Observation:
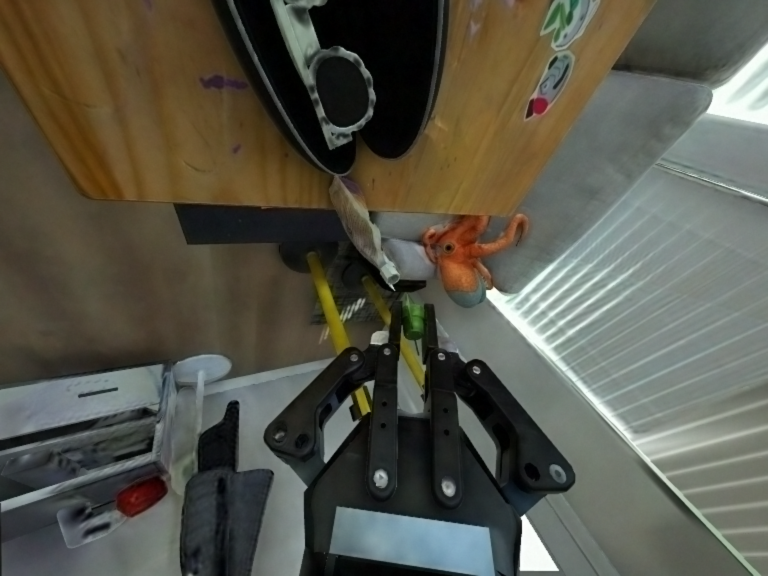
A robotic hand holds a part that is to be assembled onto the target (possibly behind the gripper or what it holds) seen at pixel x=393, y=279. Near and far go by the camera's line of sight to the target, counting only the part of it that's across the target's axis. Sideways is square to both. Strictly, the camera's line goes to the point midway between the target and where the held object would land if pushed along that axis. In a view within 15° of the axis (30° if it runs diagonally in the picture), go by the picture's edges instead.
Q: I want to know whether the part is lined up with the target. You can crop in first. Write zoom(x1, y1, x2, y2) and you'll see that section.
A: zoom(360, 250, 470, 360)
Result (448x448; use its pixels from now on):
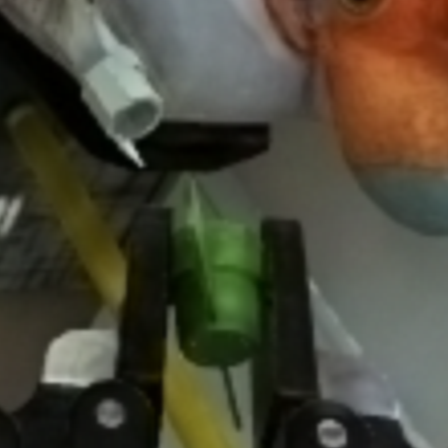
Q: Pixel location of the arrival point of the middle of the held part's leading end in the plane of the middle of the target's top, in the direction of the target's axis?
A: (135, 134)
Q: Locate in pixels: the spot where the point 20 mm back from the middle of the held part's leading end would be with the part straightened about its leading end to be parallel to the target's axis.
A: (271, 341)
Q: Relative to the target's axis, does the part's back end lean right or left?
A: Left
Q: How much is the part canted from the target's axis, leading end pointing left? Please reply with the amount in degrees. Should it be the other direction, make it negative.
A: -23
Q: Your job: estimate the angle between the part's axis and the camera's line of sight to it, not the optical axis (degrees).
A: 55°
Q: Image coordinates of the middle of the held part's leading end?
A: (211, 250)
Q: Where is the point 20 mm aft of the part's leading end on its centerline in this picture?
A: (220, 350)
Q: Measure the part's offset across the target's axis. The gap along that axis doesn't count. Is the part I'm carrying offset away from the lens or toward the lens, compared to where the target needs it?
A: It's offset away from the lens.
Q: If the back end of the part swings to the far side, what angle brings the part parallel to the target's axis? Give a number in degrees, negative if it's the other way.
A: 11
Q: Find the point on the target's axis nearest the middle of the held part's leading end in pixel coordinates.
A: (213, 236)
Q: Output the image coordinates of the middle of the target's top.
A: (135, 119)
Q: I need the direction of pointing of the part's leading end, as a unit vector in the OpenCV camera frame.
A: [0.01, -0.75, 0.66]
